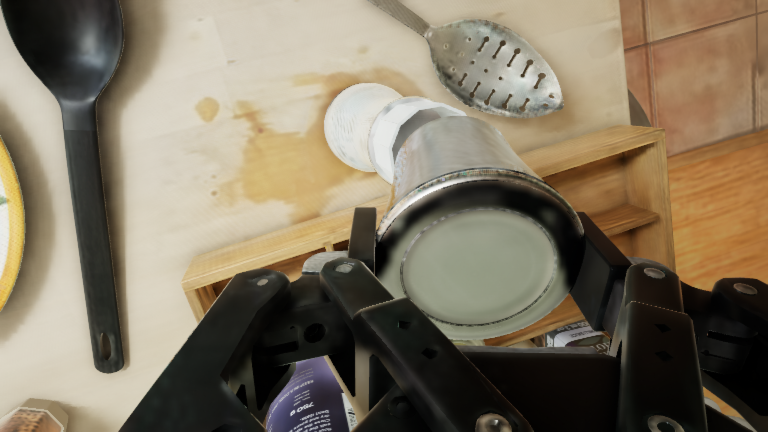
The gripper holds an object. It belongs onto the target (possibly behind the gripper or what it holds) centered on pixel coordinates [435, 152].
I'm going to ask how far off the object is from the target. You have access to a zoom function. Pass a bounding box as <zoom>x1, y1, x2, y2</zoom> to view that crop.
<zoom>340, 40, 660, 360</zoom>
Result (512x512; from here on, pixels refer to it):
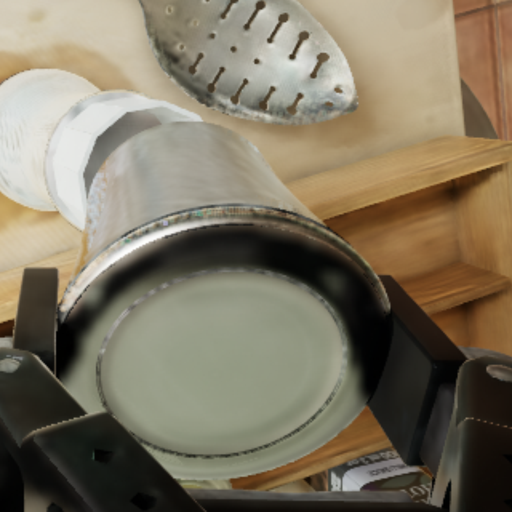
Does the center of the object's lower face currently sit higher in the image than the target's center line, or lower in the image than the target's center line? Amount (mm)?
Lower, 4.2 mm
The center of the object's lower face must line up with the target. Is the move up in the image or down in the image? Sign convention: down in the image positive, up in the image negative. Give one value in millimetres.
-4.2
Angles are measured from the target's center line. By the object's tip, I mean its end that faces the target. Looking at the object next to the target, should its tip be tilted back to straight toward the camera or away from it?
Its tip should be tilted back toward the camera.
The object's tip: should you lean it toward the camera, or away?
toward
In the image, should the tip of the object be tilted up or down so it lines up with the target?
down
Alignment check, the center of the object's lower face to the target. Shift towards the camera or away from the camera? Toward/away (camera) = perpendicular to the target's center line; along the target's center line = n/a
Towards
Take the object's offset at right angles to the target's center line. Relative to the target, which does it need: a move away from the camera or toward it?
toward
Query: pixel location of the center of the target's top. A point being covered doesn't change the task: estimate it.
[153, 179]
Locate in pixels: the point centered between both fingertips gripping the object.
[197, 301]
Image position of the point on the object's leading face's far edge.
[260, 243]
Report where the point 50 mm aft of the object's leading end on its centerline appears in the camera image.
[210, 332]
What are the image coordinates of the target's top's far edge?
[218, 207]
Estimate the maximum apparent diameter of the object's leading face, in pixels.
191 px
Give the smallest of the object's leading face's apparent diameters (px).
163 px
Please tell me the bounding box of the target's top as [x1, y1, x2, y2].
[78, 101, 224, 254]
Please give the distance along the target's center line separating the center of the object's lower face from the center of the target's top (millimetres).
17.1 mm
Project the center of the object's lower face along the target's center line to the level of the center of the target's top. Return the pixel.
[159, 199]
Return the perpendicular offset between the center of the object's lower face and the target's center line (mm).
5.7 mm
